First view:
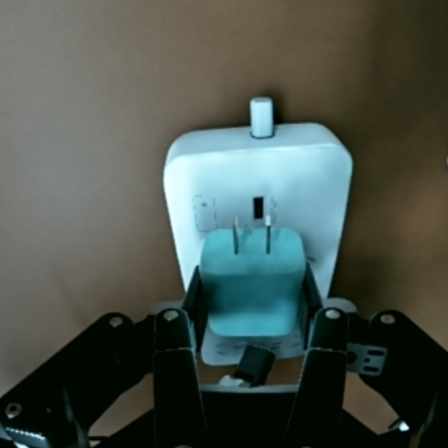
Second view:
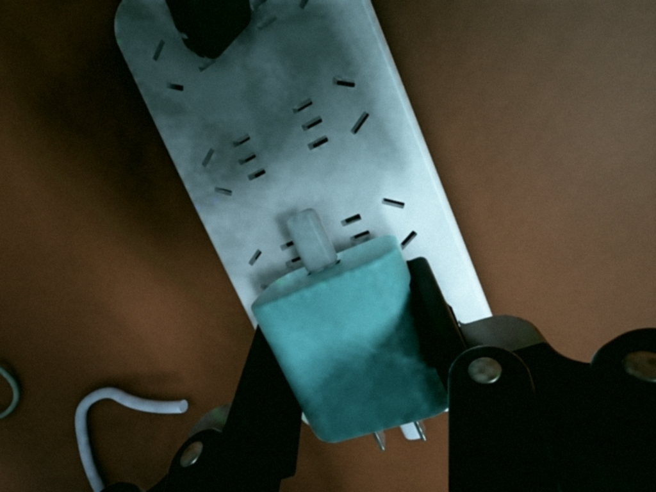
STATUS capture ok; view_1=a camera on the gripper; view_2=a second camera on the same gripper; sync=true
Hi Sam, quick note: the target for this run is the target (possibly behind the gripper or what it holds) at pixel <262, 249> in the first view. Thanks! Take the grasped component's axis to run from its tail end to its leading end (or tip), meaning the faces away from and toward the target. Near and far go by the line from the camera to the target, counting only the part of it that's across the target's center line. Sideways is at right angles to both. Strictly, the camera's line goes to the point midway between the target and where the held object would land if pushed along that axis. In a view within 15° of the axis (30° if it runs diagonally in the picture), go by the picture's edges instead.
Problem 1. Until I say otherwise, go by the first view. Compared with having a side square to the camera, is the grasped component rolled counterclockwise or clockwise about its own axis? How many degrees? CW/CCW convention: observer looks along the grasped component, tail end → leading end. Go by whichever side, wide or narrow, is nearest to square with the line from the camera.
Counterclockwise, 1°
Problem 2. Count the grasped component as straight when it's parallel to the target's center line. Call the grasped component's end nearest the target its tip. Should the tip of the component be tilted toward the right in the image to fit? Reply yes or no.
no
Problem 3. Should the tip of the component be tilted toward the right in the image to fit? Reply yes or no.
no
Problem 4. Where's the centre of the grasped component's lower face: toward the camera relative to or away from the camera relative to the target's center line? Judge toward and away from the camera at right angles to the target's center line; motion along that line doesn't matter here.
Toward
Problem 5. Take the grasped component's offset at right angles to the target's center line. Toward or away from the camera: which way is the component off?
Toward the camera
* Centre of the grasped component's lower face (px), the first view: [252, 261]
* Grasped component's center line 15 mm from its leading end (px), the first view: [252, 284]
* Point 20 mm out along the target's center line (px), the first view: [268, 277]
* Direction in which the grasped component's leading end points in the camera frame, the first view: [0.06, -0.55, 0.83]
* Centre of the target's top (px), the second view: [345, 294]
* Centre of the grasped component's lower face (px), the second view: [358, 313]
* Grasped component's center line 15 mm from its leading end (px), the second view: [354, 334]
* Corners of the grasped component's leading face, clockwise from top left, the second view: [284, 274], [383, 233], [434, 353], [337, 383]
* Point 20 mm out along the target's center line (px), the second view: [330, 320]
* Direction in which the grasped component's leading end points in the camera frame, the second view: [0.16, -0.22, 0.96]
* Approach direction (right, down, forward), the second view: [0.27, -0.27, 0.92]
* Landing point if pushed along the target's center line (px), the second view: [365, 298]
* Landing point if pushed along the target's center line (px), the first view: [249, 245]
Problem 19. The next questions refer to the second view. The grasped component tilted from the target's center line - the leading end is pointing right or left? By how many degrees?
Left, 5°
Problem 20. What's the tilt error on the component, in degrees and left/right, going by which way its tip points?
5° left
